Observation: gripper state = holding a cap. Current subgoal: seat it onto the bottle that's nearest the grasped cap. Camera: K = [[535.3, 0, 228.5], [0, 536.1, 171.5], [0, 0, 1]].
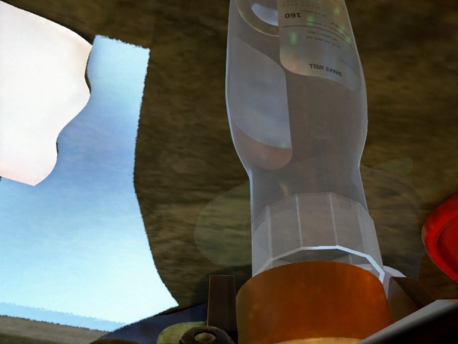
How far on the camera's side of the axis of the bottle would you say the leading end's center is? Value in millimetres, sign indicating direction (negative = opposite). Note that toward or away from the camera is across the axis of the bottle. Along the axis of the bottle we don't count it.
-1.8
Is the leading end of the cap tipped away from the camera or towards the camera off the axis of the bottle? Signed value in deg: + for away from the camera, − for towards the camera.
-4
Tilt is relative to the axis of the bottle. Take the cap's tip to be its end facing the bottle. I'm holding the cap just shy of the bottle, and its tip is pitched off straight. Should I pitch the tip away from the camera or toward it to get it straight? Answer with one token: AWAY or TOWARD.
AWAY
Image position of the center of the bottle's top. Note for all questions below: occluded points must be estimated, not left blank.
(317, 284)
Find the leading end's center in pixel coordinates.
(309, 297)
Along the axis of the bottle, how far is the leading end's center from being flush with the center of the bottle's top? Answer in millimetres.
3.5 mm
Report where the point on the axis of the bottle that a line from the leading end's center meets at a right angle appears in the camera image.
(318, 293)
